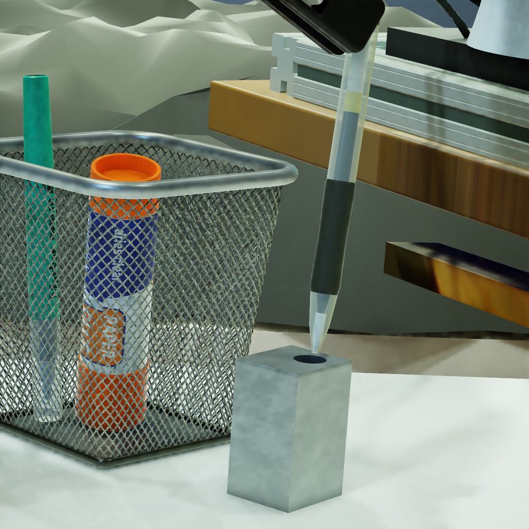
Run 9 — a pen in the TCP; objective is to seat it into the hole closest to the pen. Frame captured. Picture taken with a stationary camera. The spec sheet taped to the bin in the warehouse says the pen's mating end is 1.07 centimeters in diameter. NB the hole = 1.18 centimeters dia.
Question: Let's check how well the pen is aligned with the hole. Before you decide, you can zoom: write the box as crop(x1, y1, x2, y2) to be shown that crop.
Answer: crop(260, 250, 390, 380)
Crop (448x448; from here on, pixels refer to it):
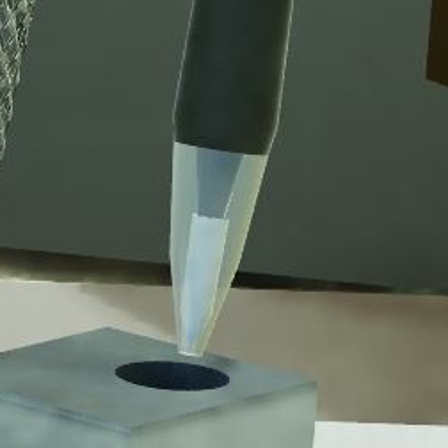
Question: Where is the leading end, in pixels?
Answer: (189, 354)
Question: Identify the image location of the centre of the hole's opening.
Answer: (172, 375)
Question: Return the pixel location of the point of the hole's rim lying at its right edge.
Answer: (230, 380)
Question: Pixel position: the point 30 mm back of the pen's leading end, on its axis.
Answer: (233, 65)
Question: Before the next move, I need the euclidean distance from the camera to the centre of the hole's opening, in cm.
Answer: 75.6 cm
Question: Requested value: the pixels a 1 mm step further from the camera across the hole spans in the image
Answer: 2.4
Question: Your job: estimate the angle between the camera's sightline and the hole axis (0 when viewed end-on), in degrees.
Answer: 76°
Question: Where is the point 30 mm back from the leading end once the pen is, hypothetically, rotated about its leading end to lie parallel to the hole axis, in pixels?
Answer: (211, 68)
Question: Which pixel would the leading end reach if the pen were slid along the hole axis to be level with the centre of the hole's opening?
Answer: (188, 372)
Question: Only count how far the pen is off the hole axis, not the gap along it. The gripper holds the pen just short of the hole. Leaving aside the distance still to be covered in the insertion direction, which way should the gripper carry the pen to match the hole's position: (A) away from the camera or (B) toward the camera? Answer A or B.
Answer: B
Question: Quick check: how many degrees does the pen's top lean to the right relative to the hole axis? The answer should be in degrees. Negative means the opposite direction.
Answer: 4
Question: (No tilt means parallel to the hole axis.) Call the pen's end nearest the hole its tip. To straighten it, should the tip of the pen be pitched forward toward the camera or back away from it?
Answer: The tip should be pitched back away from the camera.
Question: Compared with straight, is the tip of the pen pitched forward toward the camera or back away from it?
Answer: The tip is pitched forward toward the camera.
